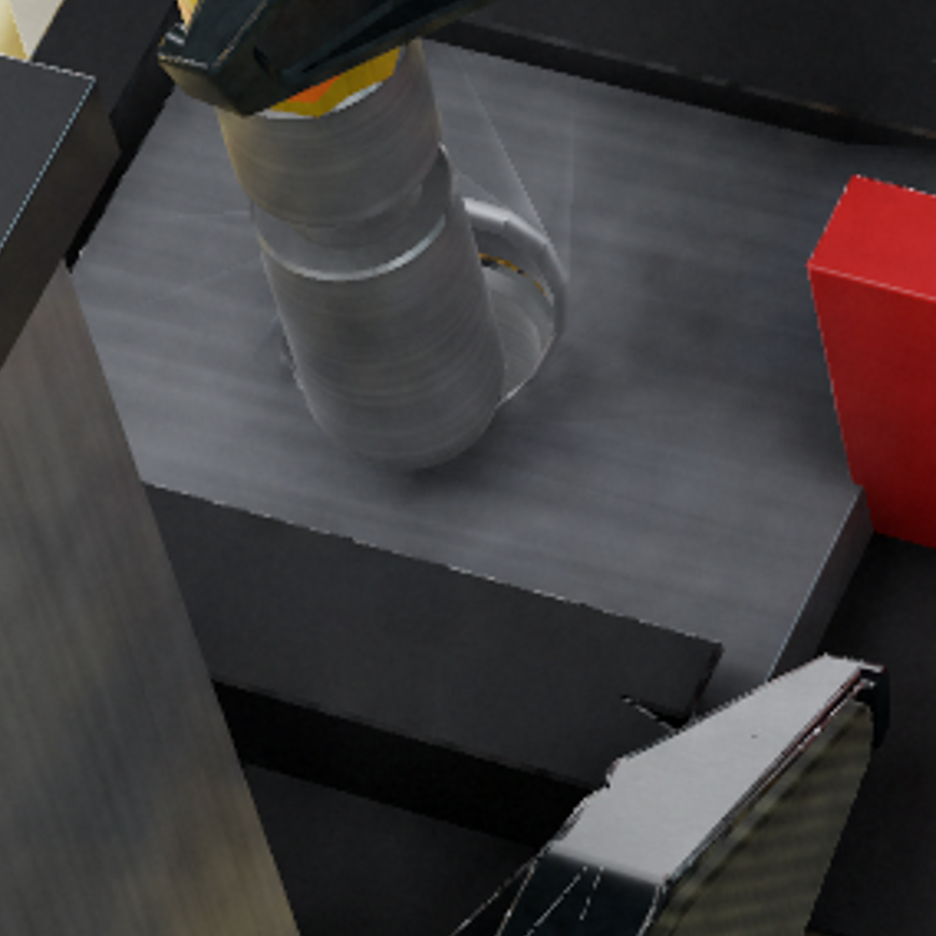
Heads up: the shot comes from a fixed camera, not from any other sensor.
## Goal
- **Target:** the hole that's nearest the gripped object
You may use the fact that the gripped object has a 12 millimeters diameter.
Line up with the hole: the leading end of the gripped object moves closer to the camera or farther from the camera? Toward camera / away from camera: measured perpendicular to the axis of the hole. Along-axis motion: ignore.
Farther
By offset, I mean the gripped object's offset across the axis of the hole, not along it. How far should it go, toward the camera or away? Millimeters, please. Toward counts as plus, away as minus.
-7.5 mm
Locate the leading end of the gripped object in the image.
[413, 403]
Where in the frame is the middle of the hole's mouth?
[424, 313]
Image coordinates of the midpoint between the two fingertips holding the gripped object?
[90, 23]
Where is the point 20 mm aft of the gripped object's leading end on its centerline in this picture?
[352, 196]
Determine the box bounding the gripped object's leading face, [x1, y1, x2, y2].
[322, 328, 505, 478]
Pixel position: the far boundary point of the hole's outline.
[394, 209]
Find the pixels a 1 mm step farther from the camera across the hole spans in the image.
13.2
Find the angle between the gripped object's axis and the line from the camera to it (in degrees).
38
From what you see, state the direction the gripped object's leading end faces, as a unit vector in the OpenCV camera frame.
[0.18, 0.57, 0.80]
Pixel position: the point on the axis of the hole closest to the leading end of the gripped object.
[419, 296]
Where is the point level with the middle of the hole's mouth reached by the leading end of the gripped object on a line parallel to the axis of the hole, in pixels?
[418, 419]
